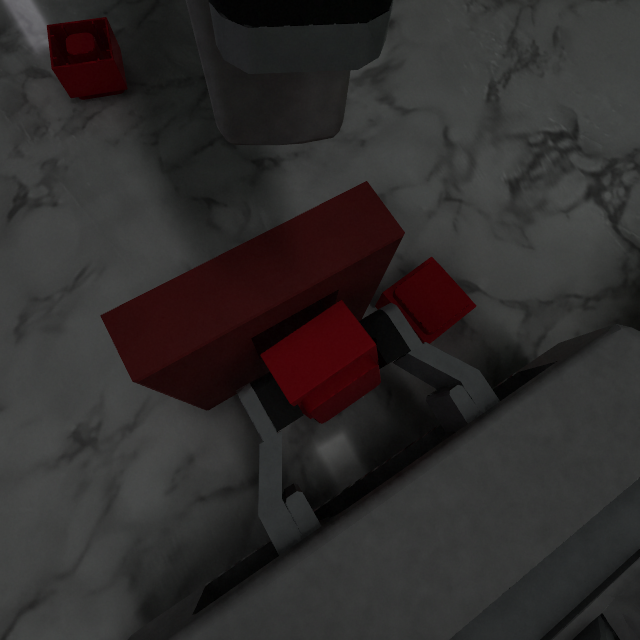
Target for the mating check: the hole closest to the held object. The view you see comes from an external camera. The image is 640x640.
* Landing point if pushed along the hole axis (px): (300, 325)
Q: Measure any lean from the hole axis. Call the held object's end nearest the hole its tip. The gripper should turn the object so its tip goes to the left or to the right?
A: So the tip goes to the right.
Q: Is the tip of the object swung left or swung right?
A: It's swung left.
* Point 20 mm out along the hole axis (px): (325, 375)
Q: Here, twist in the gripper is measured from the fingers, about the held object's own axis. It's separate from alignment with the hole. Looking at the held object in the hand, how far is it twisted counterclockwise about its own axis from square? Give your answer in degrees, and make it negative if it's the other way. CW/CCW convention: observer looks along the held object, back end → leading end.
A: 11
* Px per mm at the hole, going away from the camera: 0.7
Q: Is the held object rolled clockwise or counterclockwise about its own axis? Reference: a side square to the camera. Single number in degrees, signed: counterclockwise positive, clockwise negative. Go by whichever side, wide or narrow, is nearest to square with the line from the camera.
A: -1
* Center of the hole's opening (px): (296, 327)
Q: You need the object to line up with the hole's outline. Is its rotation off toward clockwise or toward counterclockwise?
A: It's off toward counterclockwise.
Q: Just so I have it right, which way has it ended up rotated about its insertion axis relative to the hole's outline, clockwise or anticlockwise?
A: Anticlockwise
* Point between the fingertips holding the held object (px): (313, 344)
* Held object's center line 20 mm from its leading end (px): (341, 387)
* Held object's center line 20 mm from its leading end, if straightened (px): (340, 390)
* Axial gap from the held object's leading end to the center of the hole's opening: 7 mm
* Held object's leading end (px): (310, 342)
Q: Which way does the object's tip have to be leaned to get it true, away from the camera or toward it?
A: Toward
